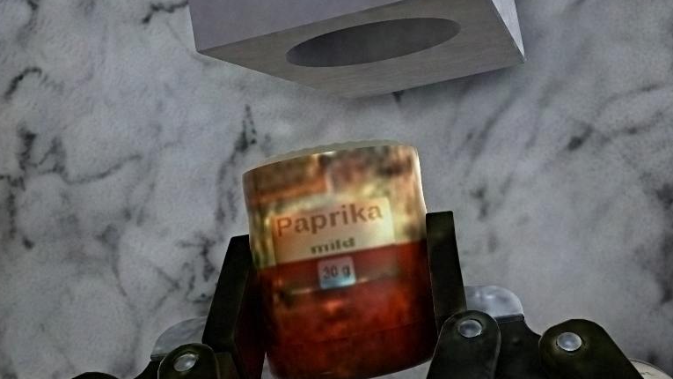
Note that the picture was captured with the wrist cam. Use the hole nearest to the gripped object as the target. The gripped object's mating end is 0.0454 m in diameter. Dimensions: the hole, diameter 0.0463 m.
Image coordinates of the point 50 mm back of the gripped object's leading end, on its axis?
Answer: [359, 349]

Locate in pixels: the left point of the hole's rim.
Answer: [285, 59]

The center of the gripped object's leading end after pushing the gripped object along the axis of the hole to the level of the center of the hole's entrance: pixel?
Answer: [311, 54]

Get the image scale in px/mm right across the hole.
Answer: 3.8

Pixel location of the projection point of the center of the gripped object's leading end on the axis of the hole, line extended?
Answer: [390, 141]

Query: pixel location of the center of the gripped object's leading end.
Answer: [328, 152]

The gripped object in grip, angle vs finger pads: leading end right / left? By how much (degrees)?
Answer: left, 3 degrees

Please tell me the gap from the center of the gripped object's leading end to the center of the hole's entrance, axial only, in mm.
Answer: 25.8 mm

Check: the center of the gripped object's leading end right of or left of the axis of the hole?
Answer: left

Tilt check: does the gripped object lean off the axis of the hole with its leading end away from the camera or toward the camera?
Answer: away

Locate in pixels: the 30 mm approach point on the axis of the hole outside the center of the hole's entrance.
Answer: [393, 157]

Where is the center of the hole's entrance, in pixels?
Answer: [373, 44]

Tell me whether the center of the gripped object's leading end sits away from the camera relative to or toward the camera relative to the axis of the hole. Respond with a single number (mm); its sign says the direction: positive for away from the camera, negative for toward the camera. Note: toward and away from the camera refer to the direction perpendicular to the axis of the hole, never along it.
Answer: -0.7

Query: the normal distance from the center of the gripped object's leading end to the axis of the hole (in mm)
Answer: 16.4 mm
